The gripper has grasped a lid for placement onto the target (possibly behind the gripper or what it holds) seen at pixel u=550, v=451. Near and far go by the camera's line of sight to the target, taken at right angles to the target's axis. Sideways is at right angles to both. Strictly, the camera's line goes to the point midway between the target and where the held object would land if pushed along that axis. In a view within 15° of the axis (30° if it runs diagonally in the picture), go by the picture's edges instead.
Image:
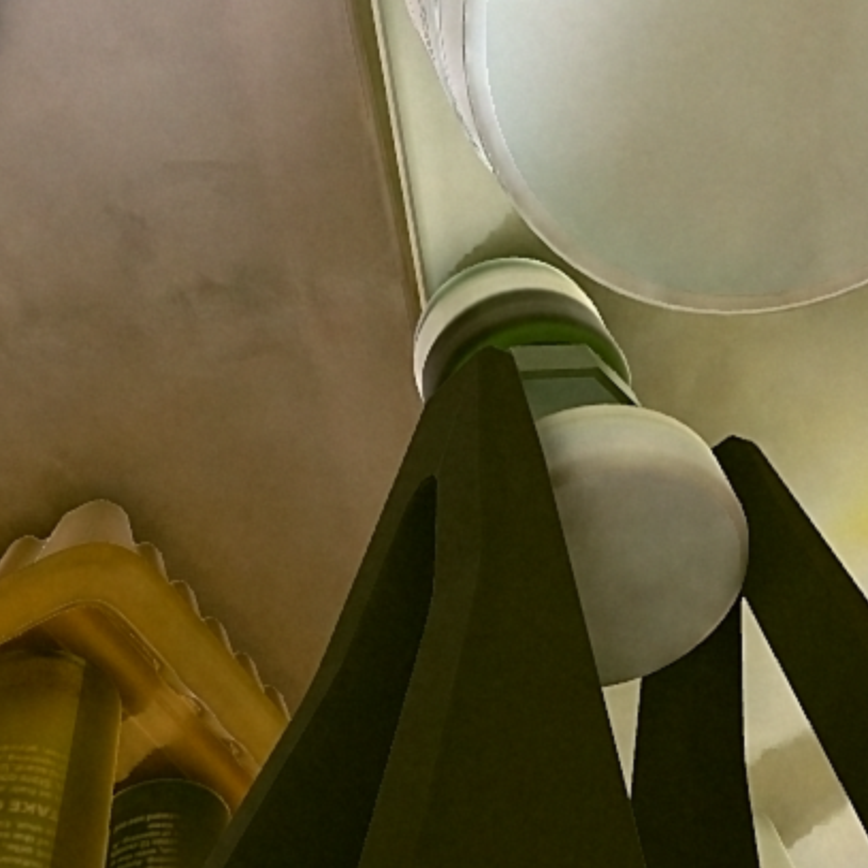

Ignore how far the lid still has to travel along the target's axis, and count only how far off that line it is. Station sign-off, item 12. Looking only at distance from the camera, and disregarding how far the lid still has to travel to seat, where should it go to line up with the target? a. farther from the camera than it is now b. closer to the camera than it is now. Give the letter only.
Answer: a
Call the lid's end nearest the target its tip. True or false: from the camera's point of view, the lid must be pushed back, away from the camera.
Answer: True
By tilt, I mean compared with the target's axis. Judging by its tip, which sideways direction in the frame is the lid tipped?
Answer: Right
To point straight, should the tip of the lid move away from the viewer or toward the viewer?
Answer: away
